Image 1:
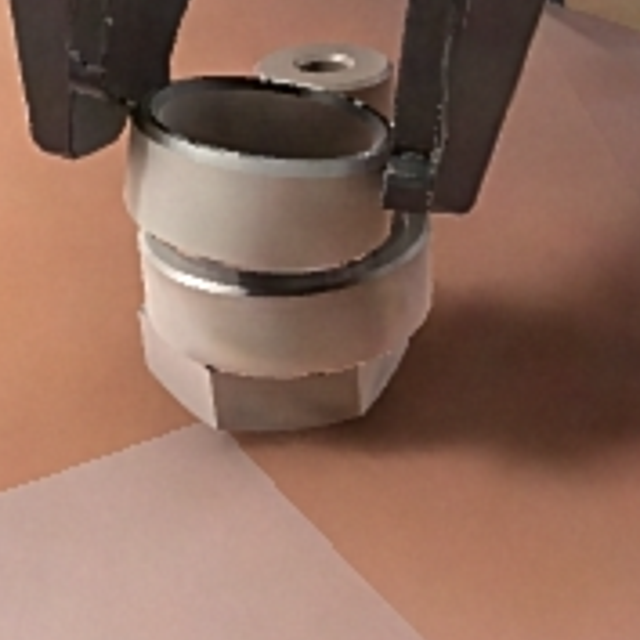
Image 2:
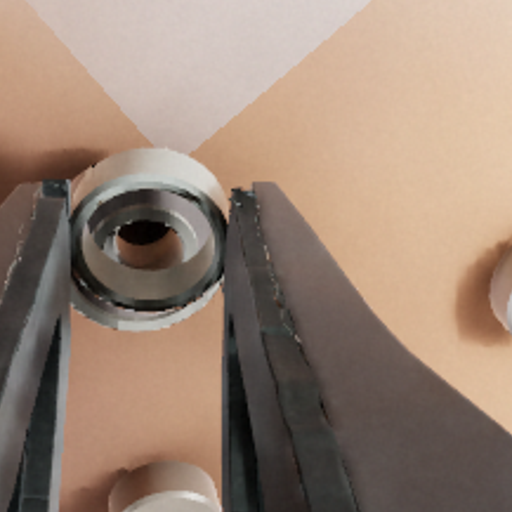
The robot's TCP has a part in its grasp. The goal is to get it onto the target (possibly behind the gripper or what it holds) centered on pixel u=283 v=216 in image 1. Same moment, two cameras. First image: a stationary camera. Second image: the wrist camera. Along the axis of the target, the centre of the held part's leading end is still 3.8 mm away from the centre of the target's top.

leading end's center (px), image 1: (257, 215)
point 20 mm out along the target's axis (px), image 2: (170, 355)
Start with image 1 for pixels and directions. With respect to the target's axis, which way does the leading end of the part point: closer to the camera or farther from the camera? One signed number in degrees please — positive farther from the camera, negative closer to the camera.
-1.5
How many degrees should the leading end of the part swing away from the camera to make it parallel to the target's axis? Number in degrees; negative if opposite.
+1.5
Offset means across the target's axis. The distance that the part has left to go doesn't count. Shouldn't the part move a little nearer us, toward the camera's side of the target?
No
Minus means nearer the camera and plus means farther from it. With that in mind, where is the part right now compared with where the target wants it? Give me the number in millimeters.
-7.4 mm
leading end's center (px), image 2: (149, 215)
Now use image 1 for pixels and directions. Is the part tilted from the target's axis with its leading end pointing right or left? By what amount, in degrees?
left, 10.4°
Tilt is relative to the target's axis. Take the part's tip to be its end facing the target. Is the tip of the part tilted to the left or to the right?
The tip is tilted to the left.
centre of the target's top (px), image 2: (143, 258)
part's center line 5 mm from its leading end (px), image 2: (148, 239)
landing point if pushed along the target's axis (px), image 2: (145, 200)
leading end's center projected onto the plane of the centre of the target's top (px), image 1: (261, 266)
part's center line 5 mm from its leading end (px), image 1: (265, 144)
